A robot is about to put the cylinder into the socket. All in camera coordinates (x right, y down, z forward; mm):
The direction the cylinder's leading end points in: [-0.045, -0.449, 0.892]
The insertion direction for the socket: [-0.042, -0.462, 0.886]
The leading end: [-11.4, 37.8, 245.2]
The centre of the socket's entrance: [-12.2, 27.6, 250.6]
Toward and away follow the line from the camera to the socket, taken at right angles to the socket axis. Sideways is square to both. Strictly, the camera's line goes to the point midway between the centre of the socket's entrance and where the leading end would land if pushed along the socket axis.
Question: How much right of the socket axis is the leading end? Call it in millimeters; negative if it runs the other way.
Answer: 0.6
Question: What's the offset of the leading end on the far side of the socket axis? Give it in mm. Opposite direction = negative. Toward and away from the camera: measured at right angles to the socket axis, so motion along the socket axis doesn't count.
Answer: 6.6
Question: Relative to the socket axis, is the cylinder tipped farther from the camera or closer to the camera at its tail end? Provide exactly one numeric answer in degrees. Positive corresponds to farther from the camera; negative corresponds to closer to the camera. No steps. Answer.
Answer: -1
